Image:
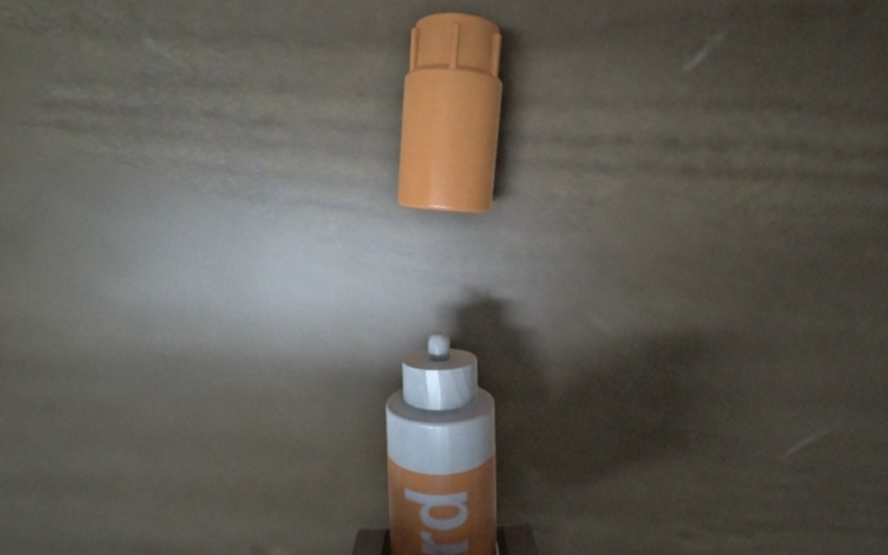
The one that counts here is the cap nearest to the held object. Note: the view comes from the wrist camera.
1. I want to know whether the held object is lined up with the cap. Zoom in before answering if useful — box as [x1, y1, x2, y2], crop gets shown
[250, 115, 690, 555]
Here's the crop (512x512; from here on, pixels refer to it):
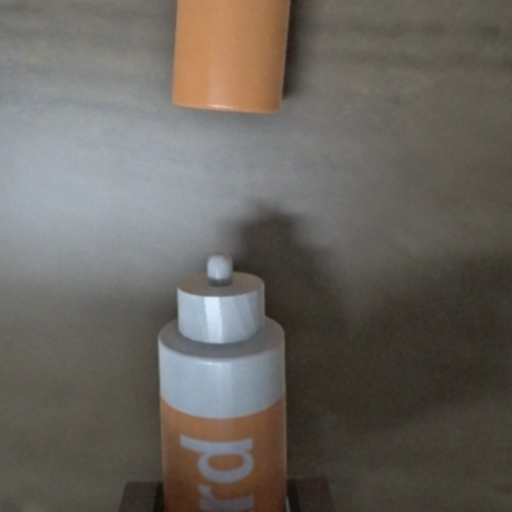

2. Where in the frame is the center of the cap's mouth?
(226, 107)

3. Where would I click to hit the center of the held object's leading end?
(219, 251)

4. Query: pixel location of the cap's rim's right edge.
(272, 110)

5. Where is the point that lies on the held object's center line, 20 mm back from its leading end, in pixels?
(223, 384)

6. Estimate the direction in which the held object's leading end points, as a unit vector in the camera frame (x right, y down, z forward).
[-0.02, -0.99, -0.10]

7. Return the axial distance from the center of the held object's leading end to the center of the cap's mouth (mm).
20.0 mm

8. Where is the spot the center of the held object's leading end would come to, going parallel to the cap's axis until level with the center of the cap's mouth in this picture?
(230, 111)

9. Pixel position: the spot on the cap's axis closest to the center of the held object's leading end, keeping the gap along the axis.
(217, 232)

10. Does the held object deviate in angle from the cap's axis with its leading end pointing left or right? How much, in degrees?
Left, 6°

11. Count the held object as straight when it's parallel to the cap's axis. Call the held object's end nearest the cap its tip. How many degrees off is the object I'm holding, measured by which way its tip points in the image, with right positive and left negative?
-6°

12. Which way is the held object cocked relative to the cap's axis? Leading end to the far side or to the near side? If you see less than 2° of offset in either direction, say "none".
Far side

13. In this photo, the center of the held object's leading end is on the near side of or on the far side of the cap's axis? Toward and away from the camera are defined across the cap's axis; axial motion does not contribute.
Near side
